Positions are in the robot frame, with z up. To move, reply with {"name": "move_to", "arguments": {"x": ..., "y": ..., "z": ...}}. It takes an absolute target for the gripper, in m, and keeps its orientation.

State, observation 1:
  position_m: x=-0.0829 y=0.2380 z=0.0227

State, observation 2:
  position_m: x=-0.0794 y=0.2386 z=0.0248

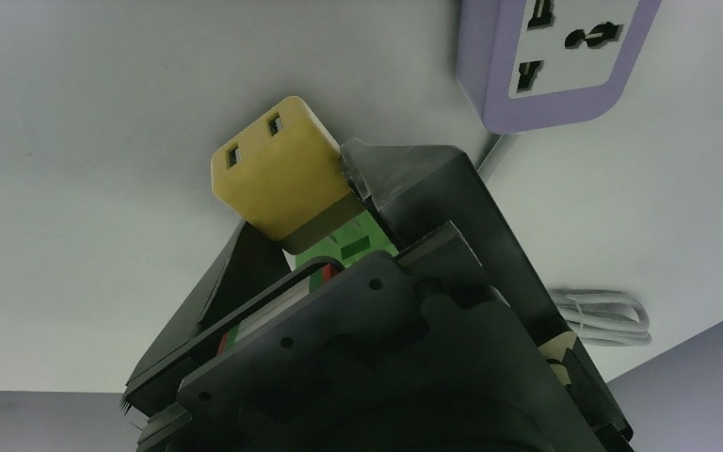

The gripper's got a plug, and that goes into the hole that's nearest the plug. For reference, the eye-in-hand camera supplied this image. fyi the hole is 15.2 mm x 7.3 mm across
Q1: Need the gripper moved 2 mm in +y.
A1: {"name": "move_to", "arguments": {"x": -0.0794, "y": 0.2406, "z": 0.0248}}
